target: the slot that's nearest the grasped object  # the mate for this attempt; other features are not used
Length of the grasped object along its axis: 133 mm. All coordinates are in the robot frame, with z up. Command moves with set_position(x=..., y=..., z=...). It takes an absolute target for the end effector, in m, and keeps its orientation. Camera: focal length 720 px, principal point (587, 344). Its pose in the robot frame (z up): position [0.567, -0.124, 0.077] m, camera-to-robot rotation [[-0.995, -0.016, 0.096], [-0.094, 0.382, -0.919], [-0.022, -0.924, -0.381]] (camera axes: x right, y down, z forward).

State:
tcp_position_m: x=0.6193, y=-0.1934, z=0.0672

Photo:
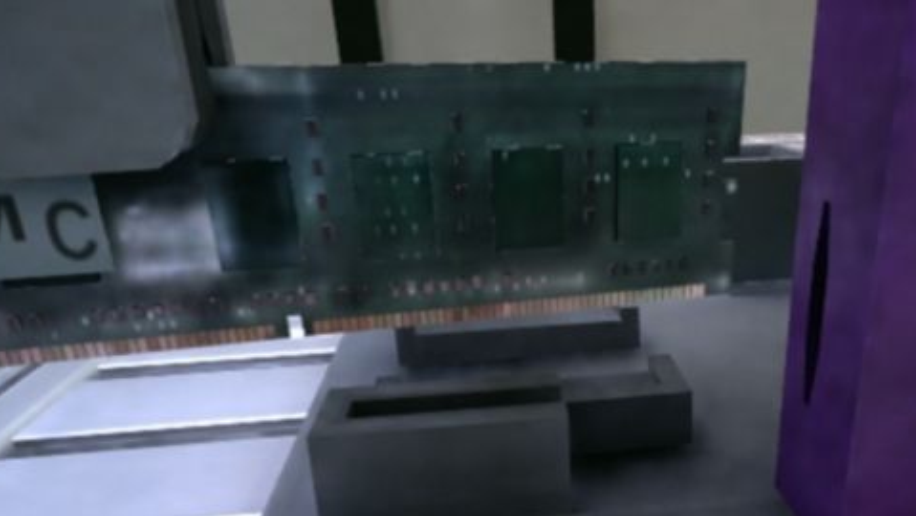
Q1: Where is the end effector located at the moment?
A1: x=0.6193, y=-0.1934, z=0.0672
